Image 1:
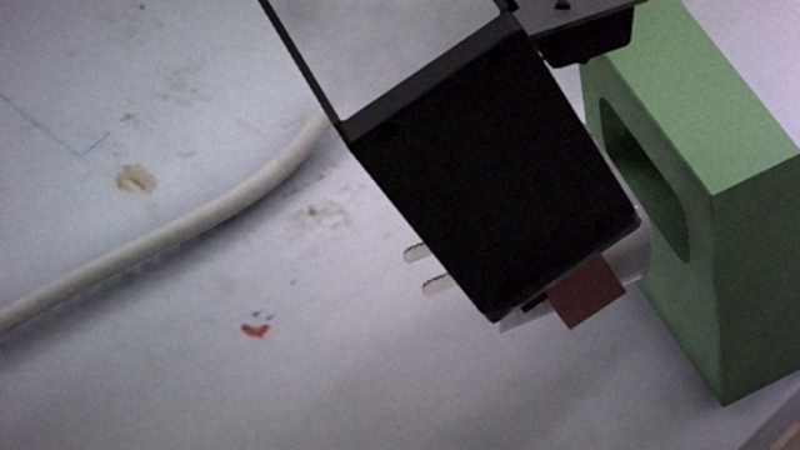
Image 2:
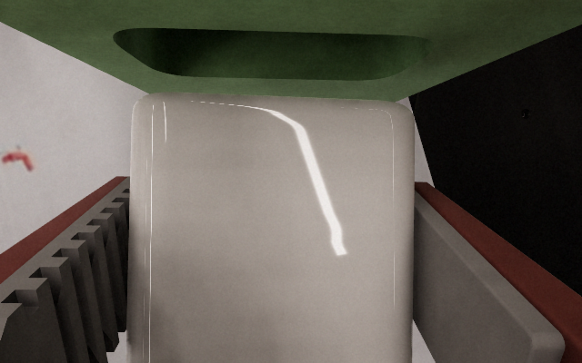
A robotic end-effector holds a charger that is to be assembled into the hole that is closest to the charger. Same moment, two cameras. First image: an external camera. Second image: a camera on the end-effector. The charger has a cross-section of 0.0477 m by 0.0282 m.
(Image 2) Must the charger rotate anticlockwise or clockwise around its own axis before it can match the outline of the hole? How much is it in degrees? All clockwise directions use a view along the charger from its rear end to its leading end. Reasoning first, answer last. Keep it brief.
Across its leading end, its midline runs from [148, 106] to [395, 115]
Matched to the hole, that would run from [150, 107] to [397, 114]
So it's rolled about 2° clockwise
Final answer: 2° anticlockwise
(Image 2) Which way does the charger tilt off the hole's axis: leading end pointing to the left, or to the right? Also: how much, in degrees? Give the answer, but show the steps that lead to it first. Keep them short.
Leading end at [275, 111]
30 mm back along its center line: [273, 270]
If it were straight, that would be at [274, 266]
The difference has a component of 1.5 px to the left
At about 5.23 px/mm, that's 1.5 / 5.23 = 0.3 mm
Its rear end leans asin(0.3 / 30) = 1° that way, so its leading end points to the right
Final answer: 1° right
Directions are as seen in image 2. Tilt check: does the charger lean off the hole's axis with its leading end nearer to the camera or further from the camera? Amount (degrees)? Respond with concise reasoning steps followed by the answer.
Leading end at [275, 111]
30 mm back along its center line: [273, 270]
If it were straight, that would be at [274, 266]
The difference has a component of 4.8 px nearer to the camera
At about 1.66 px/mm, that's 4.8 / 1.66 = 2.9 mm
Its rear end leans asin(2.9 / 30) = 6° that way, so its leading end points further from the camera
Final answer: 6° further
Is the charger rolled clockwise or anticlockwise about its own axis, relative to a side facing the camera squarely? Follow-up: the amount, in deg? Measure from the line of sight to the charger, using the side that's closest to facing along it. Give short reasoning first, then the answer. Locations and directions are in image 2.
Across its leading end, its midline runs from [148, 106] to [395, 115]
Square to the camera, that would run from [150, 107] to [397, 114]
So it's rolled about 3° clockwise
Final answer: 3° clockwise
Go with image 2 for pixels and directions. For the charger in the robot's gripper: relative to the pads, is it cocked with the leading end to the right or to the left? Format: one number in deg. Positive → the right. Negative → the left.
0
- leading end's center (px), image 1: [615, 194]
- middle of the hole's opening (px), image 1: [643, 180]
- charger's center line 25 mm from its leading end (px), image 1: [538, 225]
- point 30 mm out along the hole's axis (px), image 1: [551, 224]
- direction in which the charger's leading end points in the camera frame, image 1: [0.91, -0.36, 0.22]
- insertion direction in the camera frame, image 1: [0.89, -0.42, 0.15]
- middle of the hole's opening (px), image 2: [276, 60]
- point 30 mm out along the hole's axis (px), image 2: [275, 220]
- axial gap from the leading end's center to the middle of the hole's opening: 9.1 mm
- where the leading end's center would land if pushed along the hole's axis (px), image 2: [276, 61]
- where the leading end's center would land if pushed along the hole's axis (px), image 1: [643, 181]
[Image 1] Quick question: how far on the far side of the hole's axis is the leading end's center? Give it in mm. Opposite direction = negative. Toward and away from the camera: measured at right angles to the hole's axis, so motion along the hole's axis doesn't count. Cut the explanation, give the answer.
0.6
